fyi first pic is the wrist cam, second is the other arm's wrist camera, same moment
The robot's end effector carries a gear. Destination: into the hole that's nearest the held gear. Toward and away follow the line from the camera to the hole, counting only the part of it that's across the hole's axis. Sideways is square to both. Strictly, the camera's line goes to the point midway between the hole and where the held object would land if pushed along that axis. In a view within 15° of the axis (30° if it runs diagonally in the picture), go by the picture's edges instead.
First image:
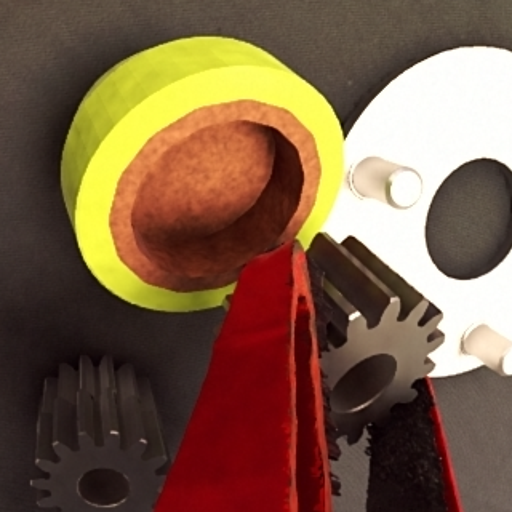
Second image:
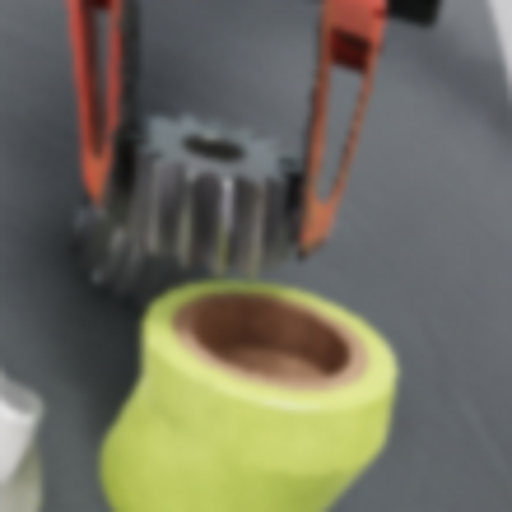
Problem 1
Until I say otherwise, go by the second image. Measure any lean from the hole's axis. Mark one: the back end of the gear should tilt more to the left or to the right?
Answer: left
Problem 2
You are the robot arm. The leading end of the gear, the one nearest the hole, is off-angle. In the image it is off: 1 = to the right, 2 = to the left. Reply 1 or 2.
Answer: 2
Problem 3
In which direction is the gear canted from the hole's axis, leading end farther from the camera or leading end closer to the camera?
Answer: farther
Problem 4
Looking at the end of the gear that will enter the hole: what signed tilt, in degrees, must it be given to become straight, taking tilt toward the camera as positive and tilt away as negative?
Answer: 4°
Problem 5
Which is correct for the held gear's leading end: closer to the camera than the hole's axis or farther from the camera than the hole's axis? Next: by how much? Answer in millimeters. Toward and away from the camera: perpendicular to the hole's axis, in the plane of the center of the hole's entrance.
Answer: 5 mm farther
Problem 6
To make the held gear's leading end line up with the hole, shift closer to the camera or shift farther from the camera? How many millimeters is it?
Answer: 5 mm closer
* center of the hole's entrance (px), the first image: (222, 204)
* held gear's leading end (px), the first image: (299, 310)
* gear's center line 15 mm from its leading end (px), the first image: (335, 352)
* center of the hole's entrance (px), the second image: (270, 337)
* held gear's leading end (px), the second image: (207, 236)
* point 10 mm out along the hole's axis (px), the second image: (272, 303)
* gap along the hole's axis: 24 mm
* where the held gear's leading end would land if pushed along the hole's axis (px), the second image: (206, 317)
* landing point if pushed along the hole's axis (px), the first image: (252, 248)
